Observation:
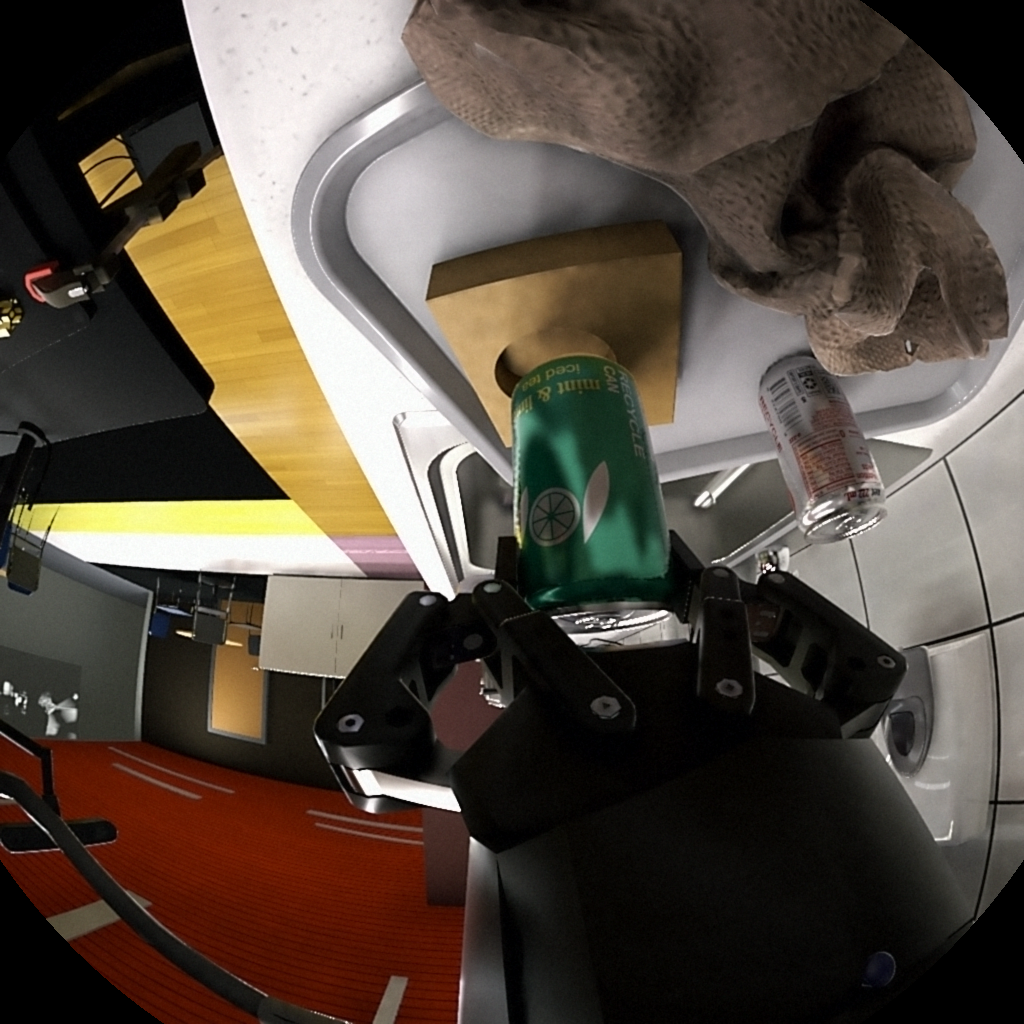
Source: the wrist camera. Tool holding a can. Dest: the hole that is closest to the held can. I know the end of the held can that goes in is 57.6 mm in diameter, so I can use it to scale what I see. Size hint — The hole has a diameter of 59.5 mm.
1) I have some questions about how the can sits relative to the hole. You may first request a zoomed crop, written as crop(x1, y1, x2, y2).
crop(260, 180, 840, 760)
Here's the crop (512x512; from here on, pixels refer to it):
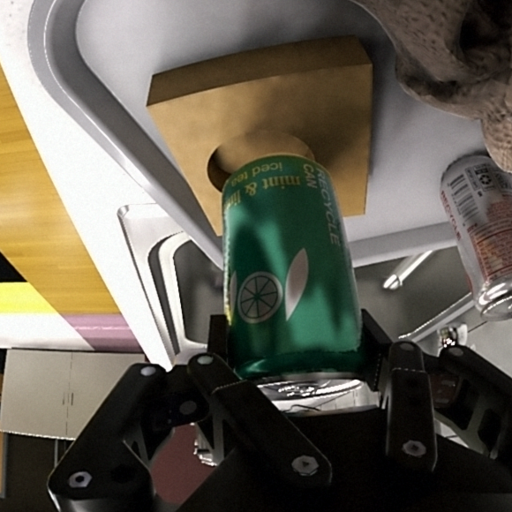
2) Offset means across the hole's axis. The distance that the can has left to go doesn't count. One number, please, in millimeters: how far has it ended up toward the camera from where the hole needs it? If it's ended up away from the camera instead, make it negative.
+4.9 mm
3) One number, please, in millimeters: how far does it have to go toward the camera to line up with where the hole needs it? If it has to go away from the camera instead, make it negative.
-4.9 mm
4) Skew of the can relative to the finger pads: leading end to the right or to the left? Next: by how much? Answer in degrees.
0°
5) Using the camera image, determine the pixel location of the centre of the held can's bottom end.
(276, 182)
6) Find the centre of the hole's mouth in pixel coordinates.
(261, 170)
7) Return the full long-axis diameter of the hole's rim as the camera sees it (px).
108
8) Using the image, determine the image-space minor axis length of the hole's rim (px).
72
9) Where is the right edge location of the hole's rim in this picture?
(315, 165)
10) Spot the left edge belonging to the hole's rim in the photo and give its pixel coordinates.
(208, 176)
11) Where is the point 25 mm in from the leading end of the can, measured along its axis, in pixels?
(282, 222)
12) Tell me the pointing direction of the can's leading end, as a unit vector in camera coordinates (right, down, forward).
[-0.03, -0.92, 0.40]
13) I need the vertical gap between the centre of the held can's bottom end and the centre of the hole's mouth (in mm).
14.2
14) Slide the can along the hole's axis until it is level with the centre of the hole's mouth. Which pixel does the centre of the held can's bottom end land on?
(274, 162)
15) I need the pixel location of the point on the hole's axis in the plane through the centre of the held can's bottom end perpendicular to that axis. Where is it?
(263, 190)
